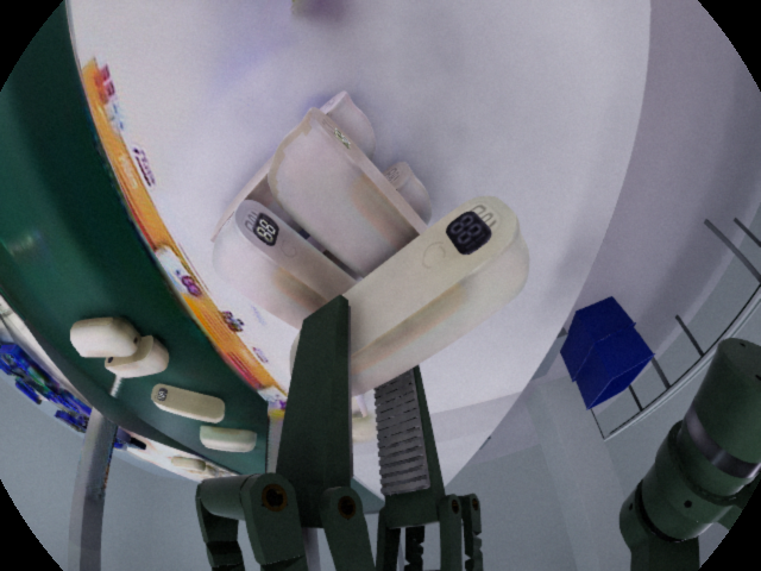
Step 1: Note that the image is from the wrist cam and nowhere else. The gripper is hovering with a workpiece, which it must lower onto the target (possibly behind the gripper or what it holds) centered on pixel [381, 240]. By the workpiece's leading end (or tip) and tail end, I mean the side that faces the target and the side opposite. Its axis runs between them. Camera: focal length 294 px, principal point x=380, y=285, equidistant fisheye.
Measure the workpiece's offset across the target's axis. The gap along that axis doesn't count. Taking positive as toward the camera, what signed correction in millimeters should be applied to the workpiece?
+20 mm

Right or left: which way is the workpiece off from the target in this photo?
It's off to the right.

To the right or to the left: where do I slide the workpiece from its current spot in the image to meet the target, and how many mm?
To the left, 2 mm

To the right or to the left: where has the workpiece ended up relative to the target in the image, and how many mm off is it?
To the right, 2 mm

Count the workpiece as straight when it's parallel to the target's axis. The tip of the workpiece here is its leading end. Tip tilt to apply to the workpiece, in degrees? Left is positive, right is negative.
-4°

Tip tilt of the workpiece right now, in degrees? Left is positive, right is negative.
+4°
